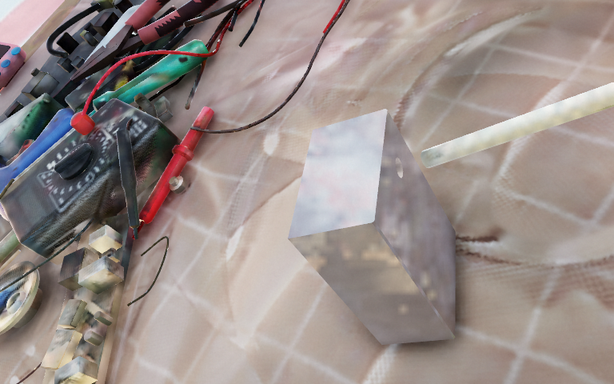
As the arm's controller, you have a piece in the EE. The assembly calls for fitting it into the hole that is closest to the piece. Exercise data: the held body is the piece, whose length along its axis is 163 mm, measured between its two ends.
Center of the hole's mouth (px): (399, 167)
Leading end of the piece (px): (425, 159)
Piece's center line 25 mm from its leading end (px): (494, 133)
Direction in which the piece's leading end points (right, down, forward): [-0.72, 0.28, 0.64]
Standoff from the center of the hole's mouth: 10 mm
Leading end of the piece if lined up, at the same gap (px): (426, 161)
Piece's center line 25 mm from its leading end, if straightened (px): (501, 141)
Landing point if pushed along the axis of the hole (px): (398, 165)
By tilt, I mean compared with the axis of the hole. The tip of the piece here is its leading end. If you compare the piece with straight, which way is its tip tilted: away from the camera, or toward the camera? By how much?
Away from the camera, 12 degrees
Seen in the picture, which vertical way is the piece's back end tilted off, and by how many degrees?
Up, 7°
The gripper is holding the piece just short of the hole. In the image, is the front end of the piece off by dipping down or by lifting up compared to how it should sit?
down
